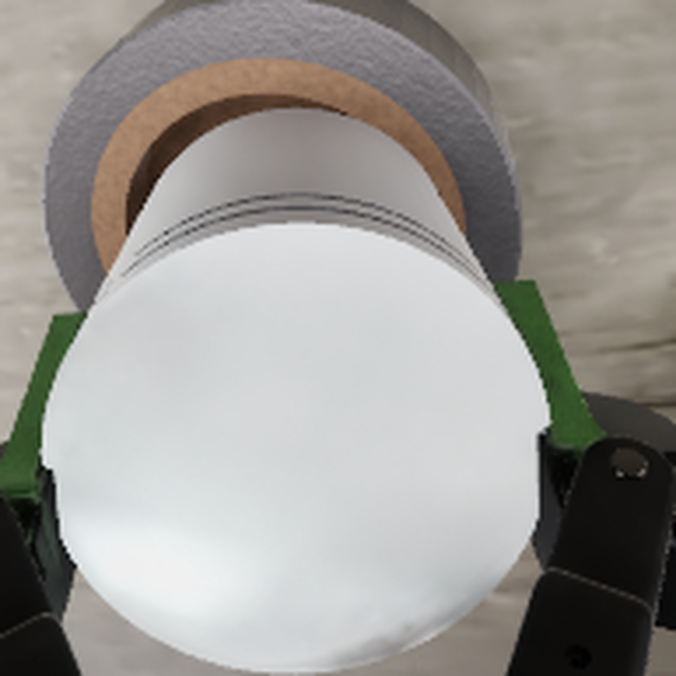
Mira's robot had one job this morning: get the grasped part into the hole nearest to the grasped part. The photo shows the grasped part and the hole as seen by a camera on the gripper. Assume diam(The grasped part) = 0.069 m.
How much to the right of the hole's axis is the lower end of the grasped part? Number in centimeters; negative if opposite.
0.6
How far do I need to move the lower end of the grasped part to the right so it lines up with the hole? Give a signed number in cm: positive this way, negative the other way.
-0.6
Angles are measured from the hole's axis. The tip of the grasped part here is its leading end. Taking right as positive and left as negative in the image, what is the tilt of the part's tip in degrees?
-5°
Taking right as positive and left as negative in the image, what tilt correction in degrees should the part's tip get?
5°
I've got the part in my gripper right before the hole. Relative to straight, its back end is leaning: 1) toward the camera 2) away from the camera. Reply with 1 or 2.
1
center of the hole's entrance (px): (275, 237)
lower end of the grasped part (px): (295, 263)
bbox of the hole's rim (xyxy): [125, 93, 429, 361]
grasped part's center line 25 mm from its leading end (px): (296, 312)
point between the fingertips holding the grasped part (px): (295, 325)
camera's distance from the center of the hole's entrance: 20.0 cm
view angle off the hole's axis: 31°
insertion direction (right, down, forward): [0.11, -0.42, 0.90]
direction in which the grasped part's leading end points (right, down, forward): [-0.03, -0.25, 0.97]
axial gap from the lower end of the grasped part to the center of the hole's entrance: 1.0 cm
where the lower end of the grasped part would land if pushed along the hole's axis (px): (301, 240)
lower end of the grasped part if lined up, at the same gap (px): (268, 260)
